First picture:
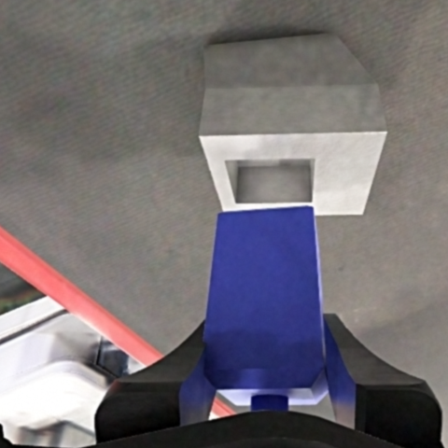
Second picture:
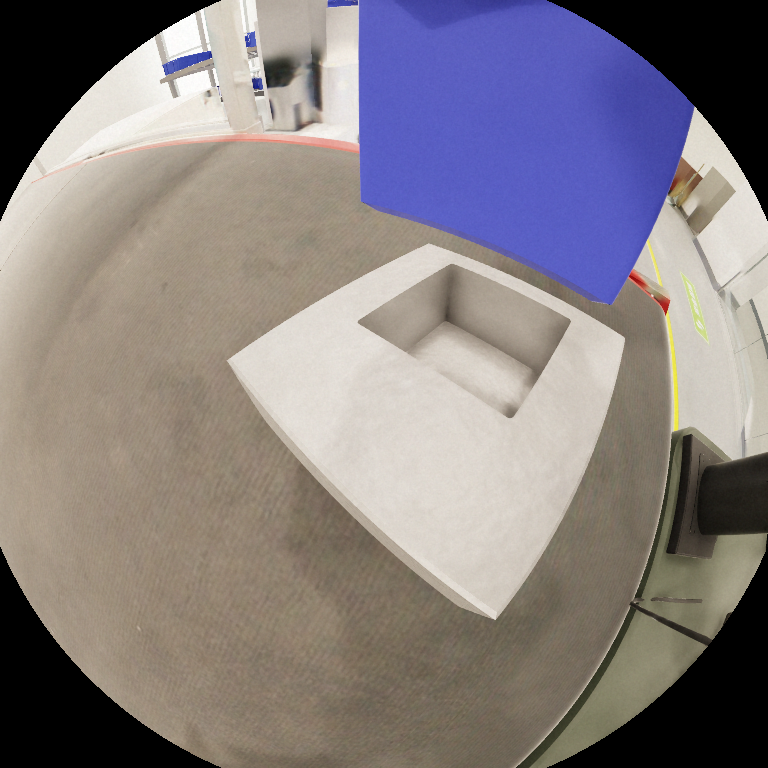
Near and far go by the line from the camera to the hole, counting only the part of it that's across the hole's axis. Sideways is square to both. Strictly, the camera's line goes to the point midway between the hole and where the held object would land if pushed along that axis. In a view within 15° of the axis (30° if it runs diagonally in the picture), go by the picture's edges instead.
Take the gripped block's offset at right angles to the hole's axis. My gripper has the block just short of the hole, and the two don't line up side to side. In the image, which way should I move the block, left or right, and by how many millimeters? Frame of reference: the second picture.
Left, 4 mm

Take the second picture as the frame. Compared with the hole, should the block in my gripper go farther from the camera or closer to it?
It should go farther from the camera.

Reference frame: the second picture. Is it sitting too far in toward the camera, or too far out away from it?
Too far in toward the camera

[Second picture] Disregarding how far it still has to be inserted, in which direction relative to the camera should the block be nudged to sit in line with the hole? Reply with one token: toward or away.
away

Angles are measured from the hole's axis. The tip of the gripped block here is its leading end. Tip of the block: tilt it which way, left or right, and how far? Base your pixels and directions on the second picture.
4.6° to the right

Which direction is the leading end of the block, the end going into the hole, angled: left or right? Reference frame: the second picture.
left

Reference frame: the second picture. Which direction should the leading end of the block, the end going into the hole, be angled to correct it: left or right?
right

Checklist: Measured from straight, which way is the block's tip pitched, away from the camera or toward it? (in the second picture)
The tip is pitched 2.0° away from the camera.

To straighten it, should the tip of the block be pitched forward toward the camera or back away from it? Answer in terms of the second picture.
The tip should be pitched forward toward the camera.
